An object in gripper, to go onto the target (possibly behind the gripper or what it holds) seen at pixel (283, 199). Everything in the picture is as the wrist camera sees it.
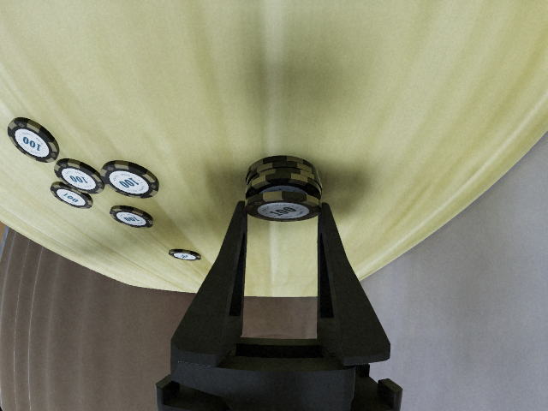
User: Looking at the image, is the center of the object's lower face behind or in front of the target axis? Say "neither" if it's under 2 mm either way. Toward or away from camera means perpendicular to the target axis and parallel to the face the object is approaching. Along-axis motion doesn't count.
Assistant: neither
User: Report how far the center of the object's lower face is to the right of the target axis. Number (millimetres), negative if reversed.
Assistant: +0.1
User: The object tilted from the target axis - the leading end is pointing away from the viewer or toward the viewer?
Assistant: Toward
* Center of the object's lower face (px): (283, 205)
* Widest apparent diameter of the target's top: 75 px
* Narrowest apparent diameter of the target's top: 36 px
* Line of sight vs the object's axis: 71°
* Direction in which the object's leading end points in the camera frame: [0.03, -0.94, 0.33]
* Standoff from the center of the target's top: 3.7 mm
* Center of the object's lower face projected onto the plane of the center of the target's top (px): (283, 199)
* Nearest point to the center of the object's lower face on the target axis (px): (283, 205)
